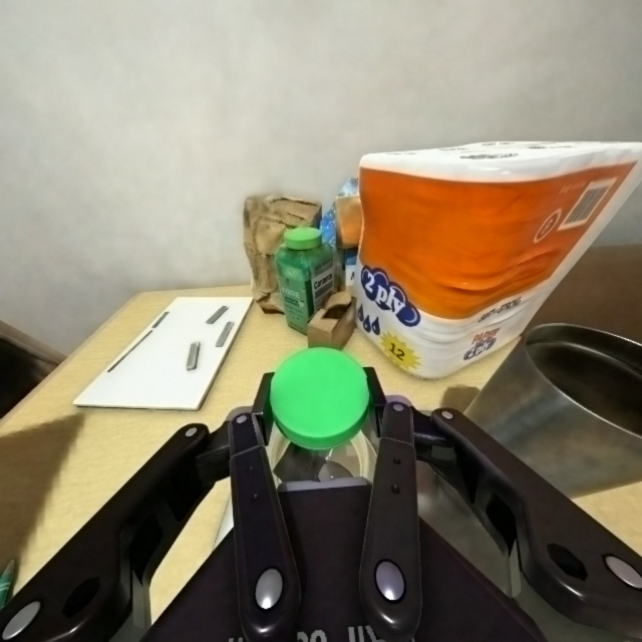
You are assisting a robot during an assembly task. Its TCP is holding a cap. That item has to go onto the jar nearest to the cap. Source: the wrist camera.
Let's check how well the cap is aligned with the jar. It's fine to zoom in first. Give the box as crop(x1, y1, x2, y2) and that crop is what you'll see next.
crop(190, 220, 520, 550)
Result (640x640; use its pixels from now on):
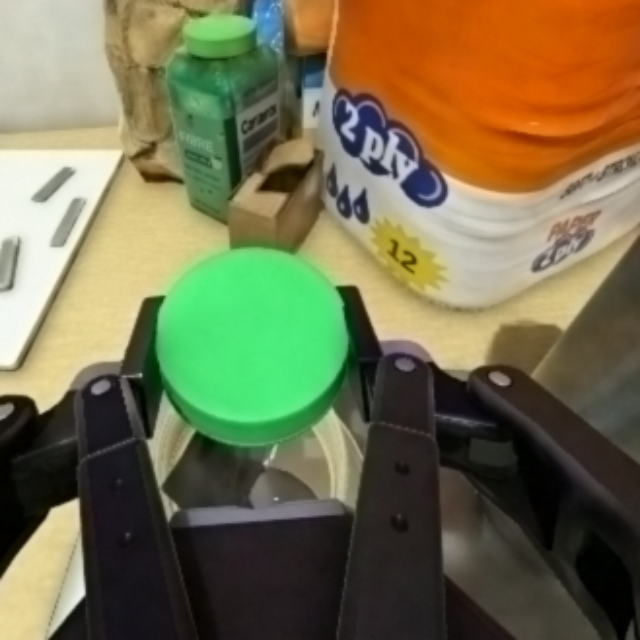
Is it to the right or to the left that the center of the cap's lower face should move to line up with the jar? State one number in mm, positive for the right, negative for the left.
-3
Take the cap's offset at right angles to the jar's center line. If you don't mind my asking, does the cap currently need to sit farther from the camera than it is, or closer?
closer
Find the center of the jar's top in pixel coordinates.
[250, 444]
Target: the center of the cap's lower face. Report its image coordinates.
[253, 343]
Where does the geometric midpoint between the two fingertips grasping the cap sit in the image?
[251, 311]
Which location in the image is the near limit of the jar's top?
[259, 571]
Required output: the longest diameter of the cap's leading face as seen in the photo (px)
190 px
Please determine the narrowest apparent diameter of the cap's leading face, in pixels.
176 px
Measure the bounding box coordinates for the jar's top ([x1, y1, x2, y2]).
[154, 356, 343, 570]
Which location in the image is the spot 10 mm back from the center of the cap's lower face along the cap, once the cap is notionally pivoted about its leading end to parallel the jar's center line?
[251, 325]
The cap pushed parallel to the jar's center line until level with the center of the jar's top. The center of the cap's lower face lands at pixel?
[253, 351]
